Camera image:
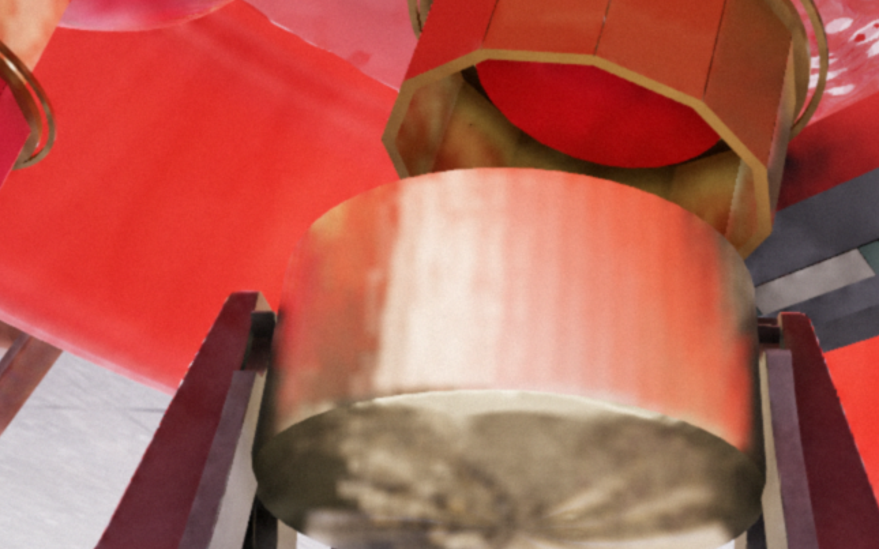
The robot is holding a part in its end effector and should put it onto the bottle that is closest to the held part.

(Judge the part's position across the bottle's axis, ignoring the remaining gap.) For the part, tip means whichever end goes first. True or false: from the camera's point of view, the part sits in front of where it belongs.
False

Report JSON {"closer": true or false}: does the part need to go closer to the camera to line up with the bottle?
{"closer": true}

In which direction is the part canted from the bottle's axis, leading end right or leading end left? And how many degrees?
left, 11 degrees

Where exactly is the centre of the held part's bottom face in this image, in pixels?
(523, 301)

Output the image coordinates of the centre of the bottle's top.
(575, 187)

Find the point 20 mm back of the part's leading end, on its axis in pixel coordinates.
(513, 483)

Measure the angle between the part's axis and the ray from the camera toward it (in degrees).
60 degrees

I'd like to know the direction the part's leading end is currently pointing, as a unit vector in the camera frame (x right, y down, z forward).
[0.01, -0.87, 0.49]

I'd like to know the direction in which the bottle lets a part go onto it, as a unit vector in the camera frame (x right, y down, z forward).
[0.20, -0.85, 0.49]

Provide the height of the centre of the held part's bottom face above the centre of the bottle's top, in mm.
12.7 mm

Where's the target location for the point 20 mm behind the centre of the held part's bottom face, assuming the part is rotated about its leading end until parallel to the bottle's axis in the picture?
(473, 478)

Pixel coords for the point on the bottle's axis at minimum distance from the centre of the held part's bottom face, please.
(548, 288)

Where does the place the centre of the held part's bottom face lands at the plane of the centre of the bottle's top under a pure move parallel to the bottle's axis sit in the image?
(551, 201)
